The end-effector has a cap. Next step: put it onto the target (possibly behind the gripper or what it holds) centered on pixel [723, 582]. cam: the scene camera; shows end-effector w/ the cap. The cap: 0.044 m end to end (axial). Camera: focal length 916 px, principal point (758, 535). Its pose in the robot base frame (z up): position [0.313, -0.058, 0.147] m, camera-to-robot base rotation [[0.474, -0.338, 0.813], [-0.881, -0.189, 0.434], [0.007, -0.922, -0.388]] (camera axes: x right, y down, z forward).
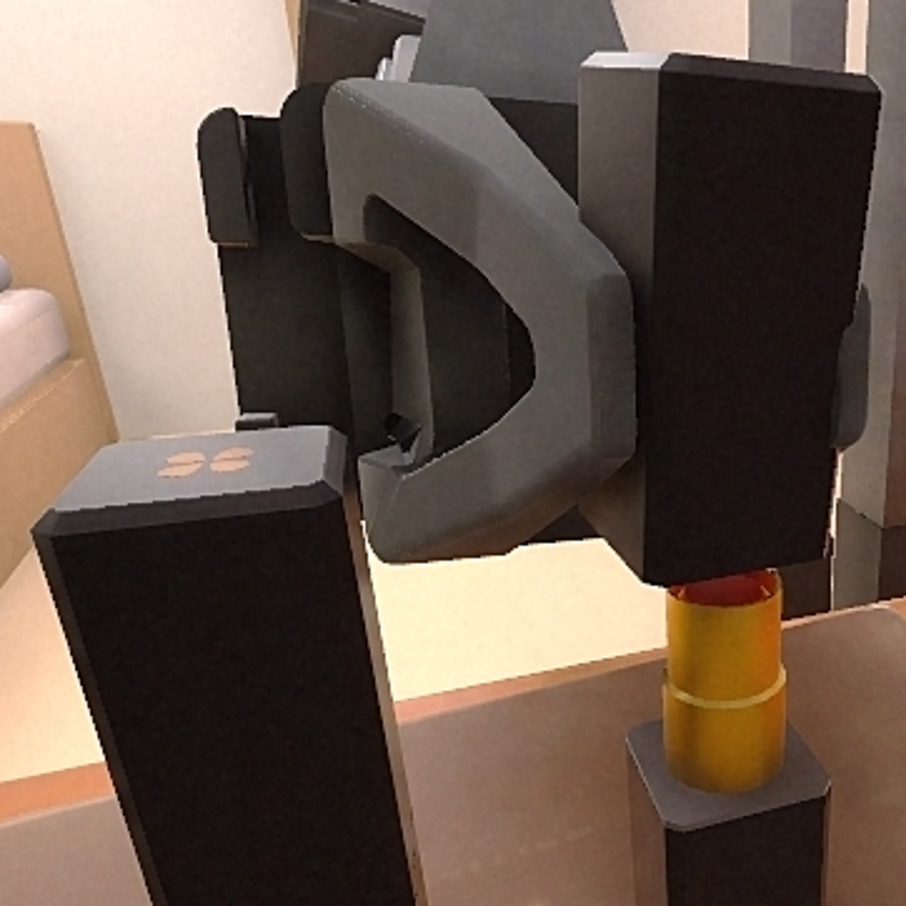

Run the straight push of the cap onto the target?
No. Tilt the cap's top 4° left and 3° to the far side, pivoting on its bottom. Shift the cap 0.24 cm right and 0.38 cm to the far side. Then push it straight on.
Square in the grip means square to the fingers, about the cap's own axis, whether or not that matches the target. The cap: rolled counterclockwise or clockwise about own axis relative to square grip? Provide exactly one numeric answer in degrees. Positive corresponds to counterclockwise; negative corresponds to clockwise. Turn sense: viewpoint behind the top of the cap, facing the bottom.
8
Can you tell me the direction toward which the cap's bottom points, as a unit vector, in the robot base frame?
[0.00, 0.09, -1.00]
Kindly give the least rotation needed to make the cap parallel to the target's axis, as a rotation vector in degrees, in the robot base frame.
[-5, 0, 0]
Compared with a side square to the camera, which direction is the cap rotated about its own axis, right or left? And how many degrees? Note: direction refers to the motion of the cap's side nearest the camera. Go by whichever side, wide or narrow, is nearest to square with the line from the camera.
Right, 28°
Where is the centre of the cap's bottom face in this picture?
(701, 529)
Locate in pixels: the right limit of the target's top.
(781, 581)
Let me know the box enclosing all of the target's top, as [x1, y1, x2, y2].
[665, 558, 781, 608]
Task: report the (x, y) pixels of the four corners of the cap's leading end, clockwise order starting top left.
(573, 505), (740, 482), (837, 556), (649, 591)
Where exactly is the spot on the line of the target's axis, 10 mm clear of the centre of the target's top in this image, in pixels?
(722, 499)
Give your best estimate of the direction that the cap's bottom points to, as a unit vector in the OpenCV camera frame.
[-0.08, 0.90, 0.42]
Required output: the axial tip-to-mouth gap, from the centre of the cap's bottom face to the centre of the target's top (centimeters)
0.80 cm
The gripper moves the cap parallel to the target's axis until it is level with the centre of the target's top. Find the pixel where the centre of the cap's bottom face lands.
(702, 598)
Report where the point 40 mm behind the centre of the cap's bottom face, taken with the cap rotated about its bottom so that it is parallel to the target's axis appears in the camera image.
(693, 111)
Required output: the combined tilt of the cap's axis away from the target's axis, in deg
5°
